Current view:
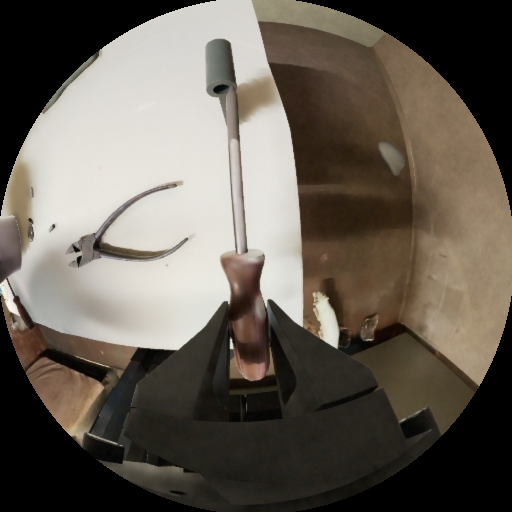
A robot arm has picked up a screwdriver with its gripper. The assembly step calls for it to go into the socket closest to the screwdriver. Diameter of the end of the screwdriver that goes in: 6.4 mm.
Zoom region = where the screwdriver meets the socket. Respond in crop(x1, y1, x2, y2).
crop(180, 30, 280, 130)
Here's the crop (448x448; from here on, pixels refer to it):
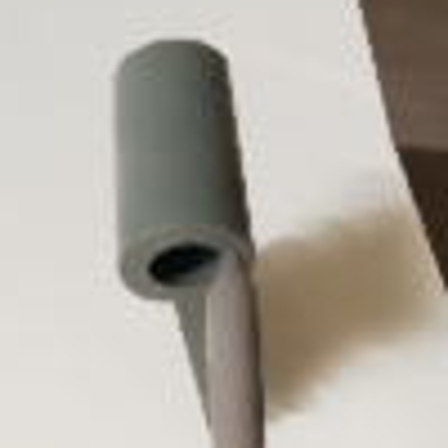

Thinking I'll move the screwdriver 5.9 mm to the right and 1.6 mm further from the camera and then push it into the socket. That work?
No. That move goes the wrong way. Swing the screwdriver's tail end 3° to the right, pivoting on its leading end. Move the screwdriver 5.9 mm to the left and 1.6 mm further from the camera. Then guide it straight in.

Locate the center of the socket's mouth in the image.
[186, 266]

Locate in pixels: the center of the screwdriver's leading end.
[231, 254]

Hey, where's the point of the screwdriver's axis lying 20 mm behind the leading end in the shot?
[235, 366]

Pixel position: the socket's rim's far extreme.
[189, 287]

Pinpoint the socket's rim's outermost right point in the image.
[225, 261]

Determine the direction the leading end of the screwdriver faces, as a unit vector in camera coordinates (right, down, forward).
[-0.07, -0.97, -0.23]

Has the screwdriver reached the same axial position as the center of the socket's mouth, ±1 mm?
yes

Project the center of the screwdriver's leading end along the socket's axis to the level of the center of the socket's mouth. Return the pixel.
[231, 253]

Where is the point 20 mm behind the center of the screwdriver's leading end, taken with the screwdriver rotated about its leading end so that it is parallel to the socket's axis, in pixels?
[244, 365]
